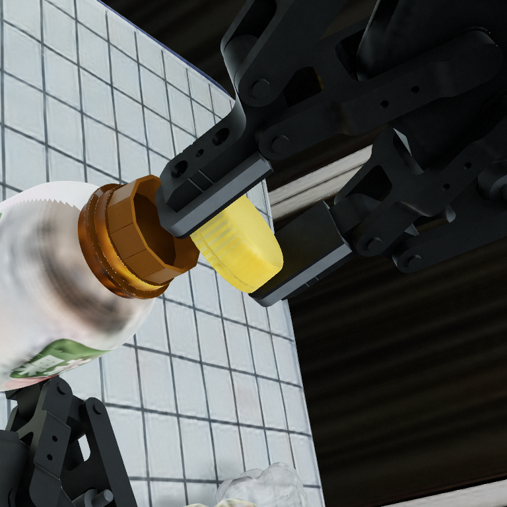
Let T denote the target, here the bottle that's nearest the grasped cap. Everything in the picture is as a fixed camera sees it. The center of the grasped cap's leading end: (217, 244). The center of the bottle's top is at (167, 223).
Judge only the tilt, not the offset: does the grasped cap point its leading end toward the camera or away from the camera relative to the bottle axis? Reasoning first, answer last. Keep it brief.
Leading end at (217, 244)
10 mm back along its center line: (240, 226)
If it were straight, that would be at (241, 233)
The difference has a component of 3.4 px away from the camera
At about 1.46 px/mm, that's 3.4 / 1.46 = 2.3 mm
Its back end leans asin(2.3 / 10) = 13° that way, so its leading end points toward the camera
Final answer: Toward

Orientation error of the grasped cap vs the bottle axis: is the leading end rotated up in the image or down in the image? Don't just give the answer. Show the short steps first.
Leading end at (217, 244)
10 mm back along its center line: (240, 226)
If it were straight, that would be at (241, 233)
The difference has a component of 6.3 px up in the image
At about 3.07 px/mm, that's 6.3 / 3.07 = 2.1 mm
Its back end leans asin(2.1 / 10) = 12° that way, so its leading end points down in the image
Final answer: Down

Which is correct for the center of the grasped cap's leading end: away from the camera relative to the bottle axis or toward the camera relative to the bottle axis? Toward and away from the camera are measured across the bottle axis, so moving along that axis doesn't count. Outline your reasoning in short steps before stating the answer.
Leading end at (217, 244), bottle at (167, 223)
Gap along the axis ≈ 6.7 mm
Pushed straight on, it lands at (201, 251)
Its miss has a component of 18.9 px away from the camera
Scale that way ≈ 1.64 px/mm
Offset = 18.9 / 1.64 = 11.5 mm
Final answer: Away

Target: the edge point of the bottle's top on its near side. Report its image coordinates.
(138, 235)

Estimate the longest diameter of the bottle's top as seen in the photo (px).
105 px

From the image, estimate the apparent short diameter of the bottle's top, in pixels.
57 px

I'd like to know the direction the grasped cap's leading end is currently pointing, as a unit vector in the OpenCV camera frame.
[-0.78, 0.57, 0.26]

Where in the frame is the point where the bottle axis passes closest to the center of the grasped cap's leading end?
(183, 215)

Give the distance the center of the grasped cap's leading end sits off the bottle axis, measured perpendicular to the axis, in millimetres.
17.4 mm
